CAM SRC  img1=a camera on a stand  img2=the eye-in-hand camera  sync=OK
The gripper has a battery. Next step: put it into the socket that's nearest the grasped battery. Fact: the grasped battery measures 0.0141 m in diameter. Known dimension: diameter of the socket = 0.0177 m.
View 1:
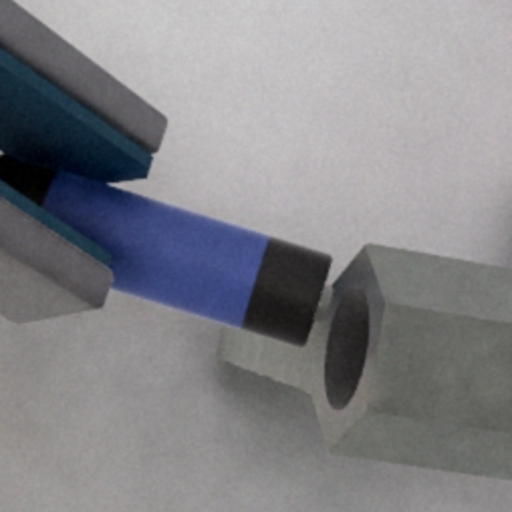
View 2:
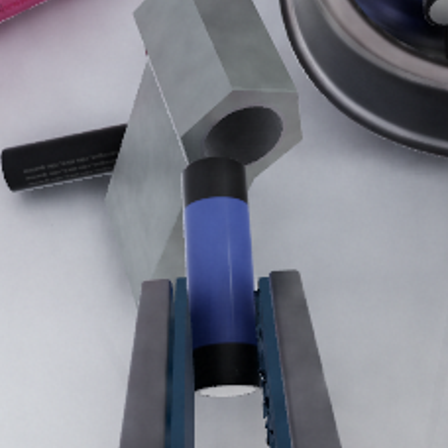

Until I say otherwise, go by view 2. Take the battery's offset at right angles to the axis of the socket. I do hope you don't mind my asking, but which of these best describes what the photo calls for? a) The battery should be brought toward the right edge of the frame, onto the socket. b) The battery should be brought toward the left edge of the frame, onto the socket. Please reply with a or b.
a

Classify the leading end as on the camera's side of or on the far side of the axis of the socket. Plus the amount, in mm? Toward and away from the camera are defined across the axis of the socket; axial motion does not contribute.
Far side, 2 mm

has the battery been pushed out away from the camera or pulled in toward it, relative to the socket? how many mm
pushed out away from the camera, 2 mm

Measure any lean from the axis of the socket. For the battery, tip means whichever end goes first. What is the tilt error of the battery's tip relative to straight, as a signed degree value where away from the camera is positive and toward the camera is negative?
-11°

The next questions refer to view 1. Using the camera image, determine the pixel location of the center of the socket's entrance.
(346, 348)

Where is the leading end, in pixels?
(328, 305)

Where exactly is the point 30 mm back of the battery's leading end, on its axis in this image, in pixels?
(126, 242)

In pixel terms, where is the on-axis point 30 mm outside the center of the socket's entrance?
(140, 314)

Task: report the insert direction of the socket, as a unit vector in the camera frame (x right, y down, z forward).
[0.92, 0.15, 0.36]

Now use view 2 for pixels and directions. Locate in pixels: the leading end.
(213, 165)

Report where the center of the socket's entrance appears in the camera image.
(243, 138)

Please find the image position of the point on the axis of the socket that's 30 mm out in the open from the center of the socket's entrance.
(290, 246)

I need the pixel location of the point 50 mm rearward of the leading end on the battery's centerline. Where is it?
(227, 389)

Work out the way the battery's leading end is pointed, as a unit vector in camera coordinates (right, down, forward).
[-0.04, -0.96, 0.26]

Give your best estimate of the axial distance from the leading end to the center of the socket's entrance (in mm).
1 mm

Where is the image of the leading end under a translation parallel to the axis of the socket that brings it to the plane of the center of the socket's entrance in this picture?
(211, 160)

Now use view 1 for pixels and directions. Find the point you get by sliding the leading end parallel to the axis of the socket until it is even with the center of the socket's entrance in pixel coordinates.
(338, 306)

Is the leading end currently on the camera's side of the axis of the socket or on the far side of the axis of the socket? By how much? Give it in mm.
Far side, 6 mm

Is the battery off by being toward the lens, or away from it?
Away from the lens, 6 mm.
